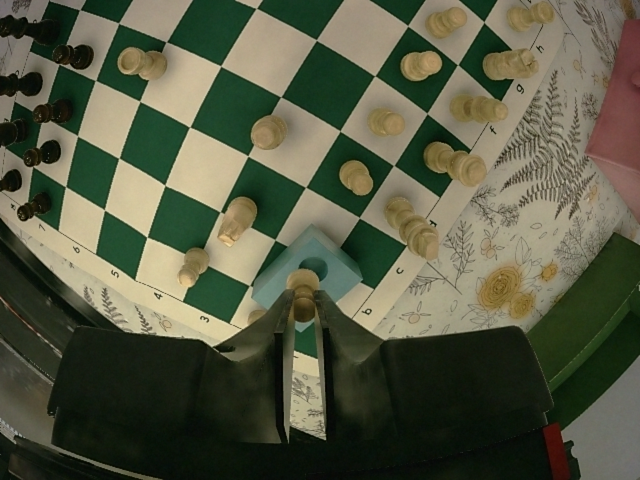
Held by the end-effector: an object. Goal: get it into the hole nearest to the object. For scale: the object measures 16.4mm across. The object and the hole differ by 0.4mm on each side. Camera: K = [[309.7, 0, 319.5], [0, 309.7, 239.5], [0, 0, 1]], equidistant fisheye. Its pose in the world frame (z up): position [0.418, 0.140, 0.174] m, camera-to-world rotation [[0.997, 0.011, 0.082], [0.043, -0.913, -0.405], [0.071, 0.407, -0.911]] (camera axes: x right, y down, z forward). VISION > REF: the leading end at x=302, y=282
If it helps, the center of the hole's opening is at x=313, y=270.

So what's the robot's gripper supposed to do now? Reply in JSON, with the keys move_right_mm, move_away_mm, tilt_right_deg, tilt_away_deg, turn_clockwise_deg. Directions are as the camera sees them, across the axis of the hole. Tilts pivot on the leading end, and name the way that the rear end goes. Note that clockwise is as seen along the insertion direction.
{"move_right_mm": 5.9, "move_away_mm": 3.5, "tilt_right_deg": 1, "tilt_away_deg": 1, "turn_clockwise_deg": 0}

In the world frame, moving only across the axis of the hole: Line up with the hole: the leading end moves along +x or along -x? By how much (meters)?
+x, 0.0062 m

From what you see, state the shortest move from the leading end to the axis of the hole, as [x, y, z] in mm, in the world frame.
[6.2, -2.9, 0.0]

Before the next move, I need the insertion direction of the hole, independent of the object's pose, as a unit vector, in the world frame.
[0.00, 0.00, -1.00]

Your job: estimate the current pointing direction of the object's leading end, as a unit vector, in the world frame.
[0.02, -0.01, -1.00]

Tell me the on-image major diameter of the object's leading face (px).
33 px

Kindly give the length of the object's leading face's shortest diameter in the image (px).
28 px

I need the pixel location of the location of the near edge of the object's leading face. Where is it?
x=301, y=268

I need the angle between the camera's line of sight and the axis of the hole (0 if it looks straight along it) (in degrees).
30 degrees

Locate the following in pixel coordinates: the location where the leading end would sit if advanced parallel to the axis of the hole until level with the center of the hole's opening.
x=302, y=265
